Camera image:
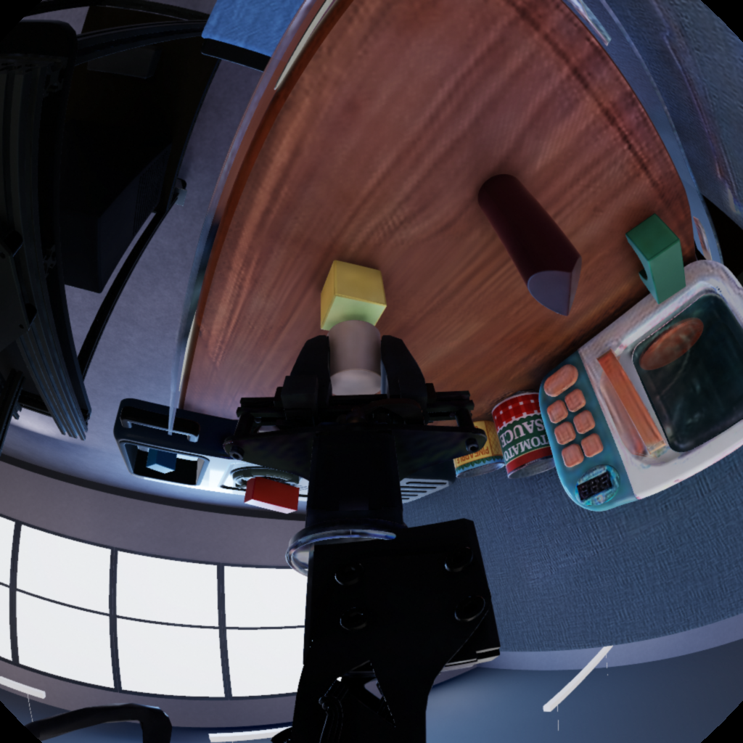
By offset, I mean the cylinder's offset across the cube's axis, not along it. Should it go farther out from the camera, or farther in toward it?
Farther in toward the camera, 4 mm.
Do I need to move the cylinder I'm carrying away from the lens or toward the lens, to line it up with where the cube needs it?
I need to move it toward the lens.
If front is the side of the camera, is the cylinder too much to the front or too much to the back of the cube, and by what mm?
Too much to the back, 4 mm.
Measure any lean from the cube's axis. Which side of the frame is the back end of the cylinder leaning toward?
Left
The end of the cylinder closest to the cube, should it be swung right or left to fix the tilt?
It should be swung left.
